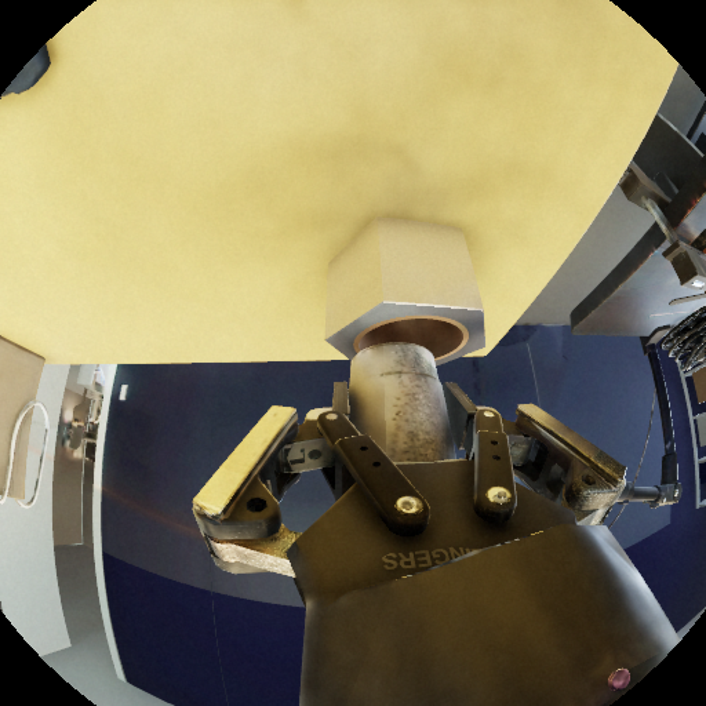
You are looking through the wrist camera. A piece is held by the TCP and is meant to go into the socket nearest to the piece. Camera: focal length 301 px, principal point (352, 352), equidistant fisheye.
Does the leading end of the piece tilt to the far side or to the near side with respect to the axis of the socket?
Far side

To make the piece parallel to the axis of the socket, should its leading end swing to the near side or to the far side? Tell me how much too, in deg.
3 deg to the near side

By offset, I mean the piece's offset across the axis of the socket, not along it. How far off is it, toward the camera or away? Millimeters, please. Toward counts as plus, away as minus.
-6.2 mm

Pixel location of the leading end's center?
(392, 360)

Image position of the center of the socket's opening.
(411, 344)

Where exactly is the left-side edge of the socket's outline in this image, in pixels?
(358, 348)

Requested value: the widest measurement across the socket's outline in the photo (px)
105

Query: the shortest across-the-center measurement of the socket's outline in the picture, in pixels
43

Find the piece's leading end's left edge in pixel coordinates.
(351, 363)

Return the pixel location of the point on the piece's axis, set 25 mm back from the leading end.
(394, 401)

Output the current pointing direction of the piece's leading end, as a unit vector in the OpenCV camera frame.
[-0.01, -0.91, 0.42]

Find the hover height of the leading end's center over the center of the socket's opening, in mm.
6.4

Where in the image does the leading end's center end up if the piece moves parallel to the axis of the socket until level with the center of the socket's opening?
(391, 350)

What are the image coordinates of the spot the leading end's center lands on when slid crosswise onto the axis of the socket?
(412, 354)
